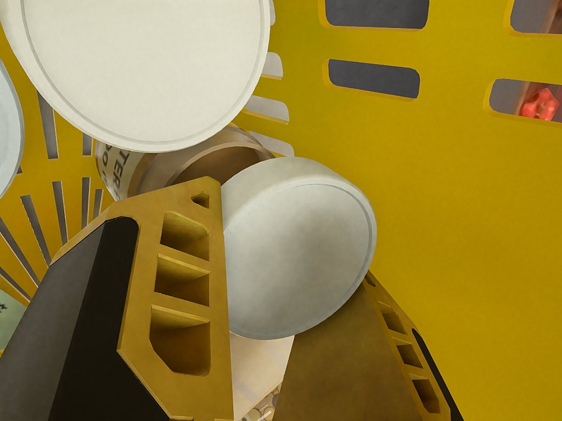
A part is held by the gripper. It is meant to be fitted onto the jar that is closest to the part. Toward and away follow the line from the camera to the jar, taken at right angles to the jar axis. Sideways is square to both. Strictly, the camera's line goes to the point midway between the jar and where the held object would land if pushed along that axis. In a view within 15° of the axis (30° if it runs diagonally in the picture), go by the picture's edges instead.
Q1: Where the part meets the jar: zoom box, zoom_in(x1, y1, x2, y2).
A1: zoom_in(30, 110, 340, 420)
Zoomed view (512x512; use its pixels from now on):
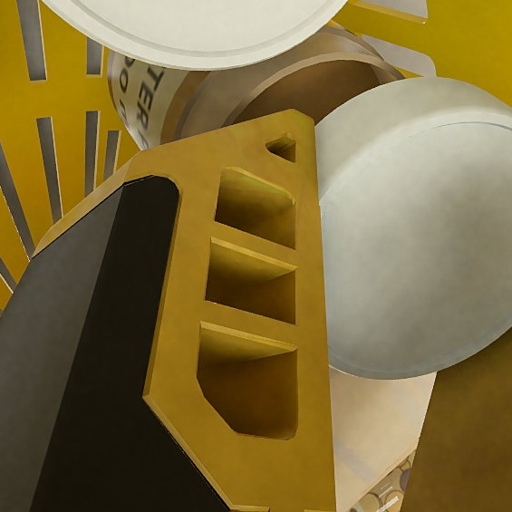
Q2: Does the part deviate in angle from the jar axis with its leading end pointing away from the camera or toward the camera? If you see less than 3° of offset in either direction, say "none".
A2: Away
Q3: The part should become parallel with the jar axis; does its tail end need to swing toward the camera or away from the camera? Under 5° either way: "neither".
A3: Away
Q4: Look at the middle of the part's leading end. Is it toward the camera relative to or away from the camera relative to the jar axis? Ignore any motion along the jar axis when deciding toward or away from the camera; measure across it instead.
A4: Away
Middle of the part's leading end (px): x=408, y=214
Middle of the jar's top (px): x=323, y=172
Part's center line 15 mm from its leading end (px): x=444, y=257
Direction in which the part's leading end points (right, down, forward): [-0.42, -0.43, 0.80]
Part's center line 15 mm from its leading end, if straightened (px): x=459, y=259
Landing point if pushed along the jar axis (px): x=365, y=176
